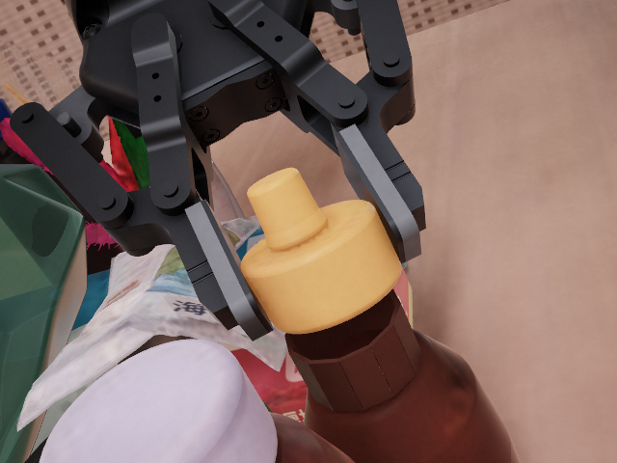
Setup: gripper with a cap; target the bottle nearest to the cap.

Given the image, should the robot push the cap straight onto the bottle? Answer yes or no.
No. Swing the cap's tail end 12 degrees toward the viewer, pivoting on its leading end. Shift the cap 2 mm to the left and 3 mm toward the viewer. Then push it straight on.
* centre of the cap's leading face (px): (338, 296)
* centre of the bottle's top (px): (341, 319)
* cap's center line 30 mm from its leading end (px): (293, 203)
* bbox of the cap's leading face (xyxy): [275, 259, 403, 336]
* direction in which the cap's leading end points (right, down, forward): [0.42, 0.87, 0.26]
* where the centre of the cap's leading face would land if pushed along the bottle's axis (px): (345, 311)
